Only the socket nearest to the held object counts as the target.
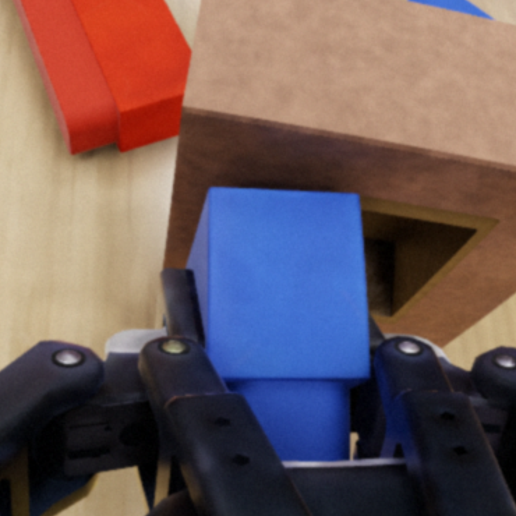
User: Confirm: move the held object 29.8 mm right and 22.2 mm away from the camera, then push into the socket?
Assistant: No. Tilt the held object's rear end 7° left and 6° toward the camera, pivoting on its leading end. Then make that move, and guide it straight in.

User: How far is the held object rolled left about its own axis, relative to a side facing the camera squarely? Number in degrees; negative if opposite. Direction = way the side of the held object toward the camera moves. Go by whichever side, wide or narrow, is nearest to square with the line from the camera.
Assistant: -11
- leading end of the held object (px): [258, 243]
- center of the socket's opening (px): [373, 271]
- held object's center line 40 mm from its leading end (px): [259, 411]
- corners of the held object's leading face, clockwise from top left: [209, 185], [360, 192], [292, 282], [182, 279]
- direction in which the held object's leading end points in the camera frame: [0.06, -0.90, 0.43]
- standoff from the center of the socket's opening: 4.6 mm
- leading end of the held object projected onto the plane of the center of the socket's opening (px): [260, 226]
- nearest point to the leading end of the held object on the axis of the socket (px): [372, 287]
